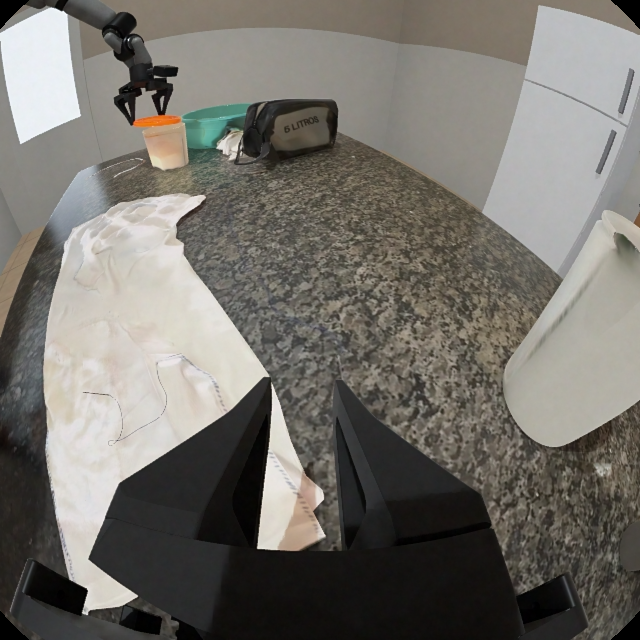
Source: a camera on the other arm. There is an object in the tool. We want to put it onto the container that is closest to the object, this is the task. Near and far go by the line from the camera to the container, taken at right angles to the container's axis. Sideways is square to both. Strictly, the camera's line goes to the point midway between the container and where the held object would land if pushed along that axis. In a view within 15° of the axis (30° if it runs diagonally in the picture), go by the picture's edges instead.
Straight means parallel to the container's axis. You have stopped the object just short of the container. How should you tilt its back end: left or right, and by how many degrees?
Left, 8°
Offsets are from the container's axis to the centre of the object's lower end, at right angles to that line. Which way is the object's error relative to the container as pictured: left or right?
Left
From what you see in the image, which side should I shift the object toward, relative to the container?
The right
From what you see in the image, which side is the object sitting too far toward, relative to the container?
The left
